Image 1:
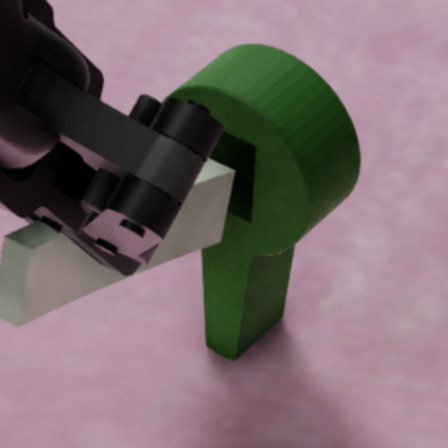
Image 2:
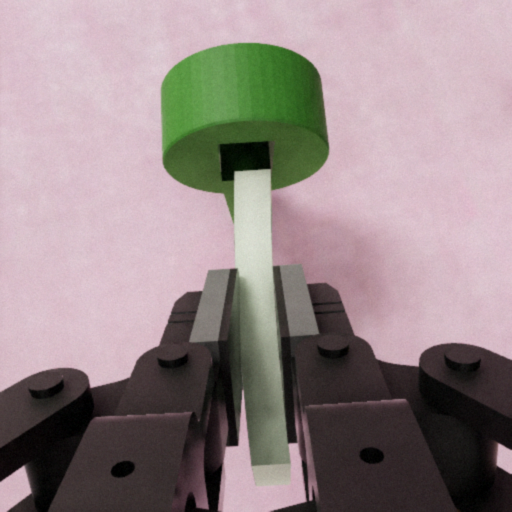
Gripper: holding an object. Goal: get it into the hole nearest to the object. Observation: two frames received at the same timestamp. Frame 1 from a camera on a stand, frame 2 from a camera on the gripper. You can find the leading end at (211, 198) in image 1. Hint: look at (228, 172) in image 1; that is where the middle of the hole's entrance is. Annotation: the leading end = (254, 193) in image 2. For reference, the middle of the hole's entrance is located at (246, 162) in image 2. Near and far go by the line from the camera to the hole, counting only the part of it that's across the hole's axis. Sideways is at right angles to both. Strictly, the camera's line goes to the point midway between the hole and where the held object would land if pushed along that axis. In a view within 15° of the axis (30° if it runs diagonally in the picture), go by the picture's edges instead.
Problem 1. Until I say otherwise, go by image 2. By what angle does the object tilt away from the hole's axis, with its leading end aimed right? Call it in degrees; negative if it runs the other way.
1
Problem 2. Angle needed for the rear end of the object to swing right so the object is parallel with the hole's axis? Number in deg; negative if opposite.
1
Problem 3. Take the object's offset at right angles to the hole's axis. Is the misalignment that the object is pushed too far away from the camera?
Yes
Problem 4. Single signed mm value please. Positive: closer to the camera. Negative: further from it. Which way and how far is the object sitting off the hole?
-1.7
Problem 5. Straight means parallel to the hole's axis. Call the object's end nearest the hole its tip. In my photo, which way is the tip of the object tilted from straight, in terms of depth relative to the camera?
Away from the camera
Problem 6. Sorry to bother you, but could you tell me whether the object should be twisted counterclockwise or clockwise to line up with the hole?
Clockwise
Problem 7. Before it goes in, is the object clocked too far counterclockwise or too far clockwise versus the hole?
counterclockwise
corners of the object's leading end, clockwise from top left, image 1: (202, 155), (235, 170), (220, 242), (187, 226)
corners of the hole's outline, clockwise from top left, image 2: (217, 144), (274, 140), (271, 178), (221, 181)
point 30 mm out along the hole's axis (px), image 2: (253, 264)
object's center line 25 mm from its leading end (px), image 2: (258, 267)
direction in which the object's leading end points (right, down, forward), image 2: [-0.05, -0.83, 0.55]
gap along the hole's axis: 8.8 mm
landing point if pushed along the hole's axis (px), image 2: (251, 164)
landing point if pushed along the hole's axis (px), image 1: (233, 180)
